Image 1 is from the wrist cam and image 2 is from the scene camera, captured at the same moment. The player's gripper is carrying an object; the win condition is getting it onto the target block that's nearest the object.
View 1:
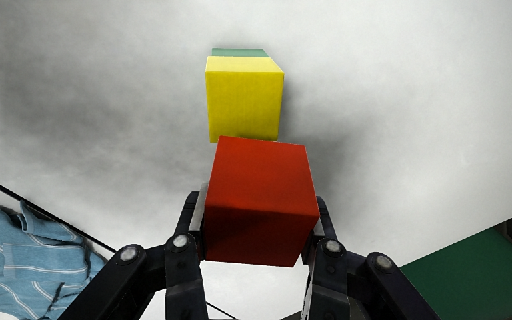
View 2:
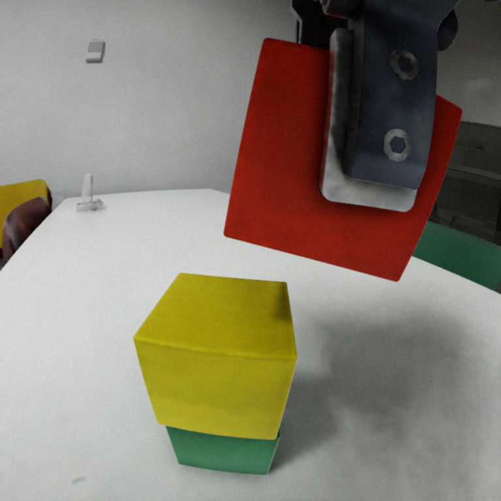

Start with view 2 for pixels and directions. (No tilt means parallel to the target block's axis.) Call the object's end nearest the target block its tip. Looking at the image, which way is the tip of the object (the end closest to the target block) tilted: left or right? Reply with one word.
left
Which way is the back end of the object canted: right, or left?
It's canted right.
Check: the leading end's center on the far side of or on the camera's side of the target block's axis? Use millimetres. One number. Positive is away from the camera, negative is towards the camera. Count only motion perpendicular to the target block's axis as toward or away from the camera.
6.1
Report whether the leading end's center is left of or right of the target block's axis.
Right
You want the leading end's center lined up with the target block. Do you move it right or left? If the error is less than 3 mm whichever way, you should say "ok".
Left
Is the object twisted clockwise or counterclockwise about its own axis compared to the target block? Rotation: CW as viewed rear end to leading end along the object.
Clockwise
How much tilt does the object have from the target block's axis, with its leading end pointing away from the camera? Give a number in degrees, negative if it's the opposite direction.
8
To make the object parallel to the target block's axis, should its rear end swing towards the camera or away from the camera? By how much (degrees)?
8 degrees away
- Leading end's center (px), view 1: (256, 170)
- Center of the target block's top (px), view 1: (245, 110)
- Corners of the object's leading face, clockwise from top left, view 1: (219, 134), (305, 144), (286, 199), (216, 192)
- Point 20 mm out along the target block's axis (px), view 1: (248, 123)
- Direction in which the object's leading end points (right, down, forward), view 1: [0.02, -0.66, 0.75]
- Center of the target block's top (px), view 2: (223, 305)
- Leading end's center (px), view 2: (311, 227)
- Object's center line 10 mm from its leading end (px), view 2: (320, 199)
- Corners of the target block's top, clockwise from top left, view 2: (179, 271), (287, 281), (298, 358), (130, 337)
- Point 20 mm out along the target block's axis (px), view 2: (224, 253)
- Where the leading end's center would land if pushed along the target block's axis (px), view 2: (299, 304)
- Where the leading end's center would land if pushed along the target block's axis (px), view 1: (251, 146)
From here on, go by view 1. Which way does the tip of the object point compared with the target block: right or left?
Right
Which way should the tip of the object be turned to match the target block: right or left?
Left
